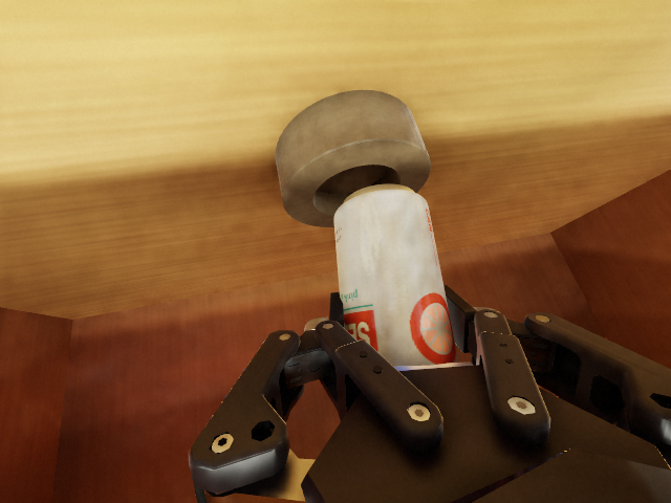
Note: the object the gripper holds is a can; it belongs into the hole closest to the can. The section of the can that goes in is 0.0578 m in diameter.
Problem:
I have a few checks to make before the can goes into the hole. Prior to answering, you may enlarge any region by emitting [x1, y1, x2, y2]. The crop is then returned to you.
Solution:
[180, 20, 580, 420]
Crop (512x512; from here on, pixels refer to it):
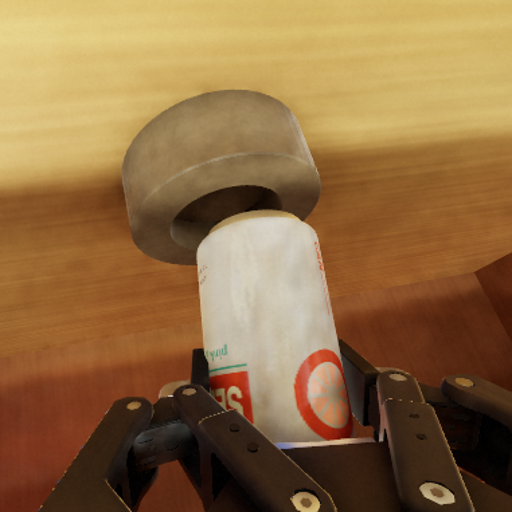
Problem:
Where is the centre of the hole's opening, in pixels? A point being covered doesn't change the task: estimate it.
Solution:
(226, 222)
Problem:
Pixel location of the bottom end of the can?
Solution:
(253, 234)
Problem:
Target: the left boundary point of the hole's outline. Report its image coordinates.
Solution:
(173, 239)
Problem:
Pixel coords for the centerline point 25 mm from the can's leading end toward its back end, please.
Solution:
(259, 281)
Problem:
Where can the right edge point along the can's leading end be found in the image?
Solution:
(302, 225)
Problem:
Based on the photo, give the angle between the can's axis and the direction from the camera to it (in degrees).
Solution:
63
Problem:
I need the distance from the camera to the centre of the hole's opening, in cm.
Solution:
19.2 cm
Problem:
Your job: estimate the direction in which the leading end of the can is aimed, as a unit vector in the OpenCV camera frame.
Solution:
[-0.07, -0.95, 0.30]
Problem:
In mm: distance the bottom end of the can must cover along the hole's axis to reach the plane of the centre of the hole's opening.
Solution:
15.5 mm
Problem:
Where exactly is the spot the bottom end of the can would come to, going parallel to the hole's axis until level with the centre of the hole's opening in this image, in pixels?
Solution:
(245, 208)
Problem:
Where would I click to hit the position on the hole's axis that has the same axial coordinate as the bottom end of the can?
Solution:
(233, 247)
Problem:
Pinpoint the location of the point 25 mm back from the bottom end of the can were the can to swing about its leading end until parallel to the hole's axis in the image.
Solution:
(267, 279)
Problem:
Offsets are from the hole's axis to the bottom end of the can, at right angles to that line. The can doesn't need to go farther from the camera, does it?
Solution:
Yes, it does.
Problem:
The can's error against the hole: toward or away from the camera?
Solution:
Toward
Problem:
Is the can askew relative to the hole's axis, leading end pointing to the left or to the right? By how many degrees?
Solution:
8 deg right
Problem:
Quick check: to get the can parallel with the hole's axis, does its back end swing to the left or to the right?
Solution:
Right
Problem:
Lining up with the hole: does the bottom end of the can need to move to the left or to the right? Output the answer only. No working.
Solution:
Left
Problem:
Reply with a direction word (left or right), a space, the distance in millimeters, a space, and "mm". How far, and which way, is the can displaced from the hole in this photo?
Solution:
right 11.7 mm
